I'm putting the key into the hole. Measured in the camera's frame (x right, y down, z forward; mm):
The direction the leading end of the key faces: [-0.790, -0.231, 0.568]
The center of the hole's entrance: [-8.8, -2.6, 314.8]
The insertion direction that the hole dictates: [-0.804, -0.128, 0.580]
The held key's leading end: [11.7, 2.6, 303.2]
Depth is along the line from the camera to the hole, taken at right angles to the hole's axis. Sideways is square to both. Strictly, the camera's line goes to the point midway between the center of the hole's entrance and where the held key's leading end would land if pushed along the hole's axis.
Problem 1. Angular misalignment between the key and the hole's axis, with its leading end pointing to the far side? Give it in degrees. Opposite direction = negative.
-1
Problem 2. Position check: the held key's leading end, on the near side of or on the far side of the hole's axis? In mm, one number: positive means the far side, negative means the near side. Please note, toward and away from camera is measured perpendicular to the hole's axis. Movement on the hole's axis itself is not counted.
2.8
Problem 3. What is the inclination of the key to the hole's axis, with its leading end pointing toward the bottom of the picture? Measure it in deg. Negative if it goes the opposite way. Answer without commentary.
-6
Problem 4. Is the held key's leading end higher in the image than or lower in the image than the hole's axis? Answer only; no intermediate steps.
Lower
